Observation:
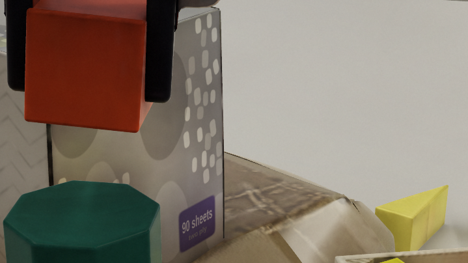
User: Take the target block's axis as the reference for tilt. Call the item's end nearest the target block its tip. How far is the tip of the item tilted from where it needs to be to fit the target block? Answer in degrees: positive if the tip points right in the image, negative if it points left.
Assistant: -5°
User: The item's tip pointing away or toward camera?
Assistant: toward
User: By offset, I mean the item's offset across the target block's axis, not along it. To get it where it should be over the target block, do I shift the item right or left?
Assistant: left
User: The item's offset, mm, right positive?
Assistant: 3.3 mm
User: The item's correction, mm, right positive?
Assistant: -3.3 mm
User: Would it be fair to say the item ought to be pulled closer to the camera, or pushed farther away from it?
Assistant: pulled
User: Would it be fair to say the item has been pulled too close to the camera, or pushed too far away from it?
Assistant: pushed
